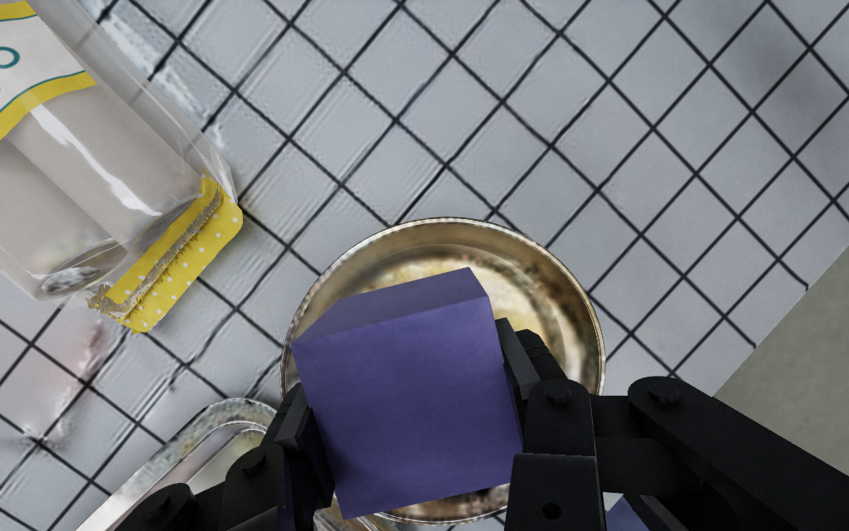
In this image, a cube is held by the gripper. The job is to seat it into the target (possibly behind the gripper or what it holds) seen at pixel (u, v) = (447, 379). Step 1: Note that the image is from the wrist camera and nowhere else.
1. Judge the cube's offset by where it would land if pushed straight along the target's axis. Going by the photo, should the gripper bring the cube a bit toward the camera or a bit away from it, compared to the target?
A bit away from the camera, 22.8 mm.
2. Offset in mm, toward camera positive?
22.8 mm
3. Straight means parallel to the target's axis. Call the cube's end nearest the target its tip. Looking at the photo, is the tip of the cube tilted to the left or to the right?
To the right.
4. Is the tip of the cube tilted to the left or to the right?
The tip is tilted to the right.
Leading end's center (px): [419, 346]
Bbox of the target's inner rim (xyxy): [291, 227, 599, 518]
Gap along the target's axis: 17.5 mm
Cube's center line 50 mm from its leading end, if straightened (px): [424, 408]
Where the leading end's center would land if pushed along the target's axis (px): [418, 332]
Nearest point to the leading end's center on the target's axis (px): [451, 397]
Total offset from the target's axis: 24.4 mm
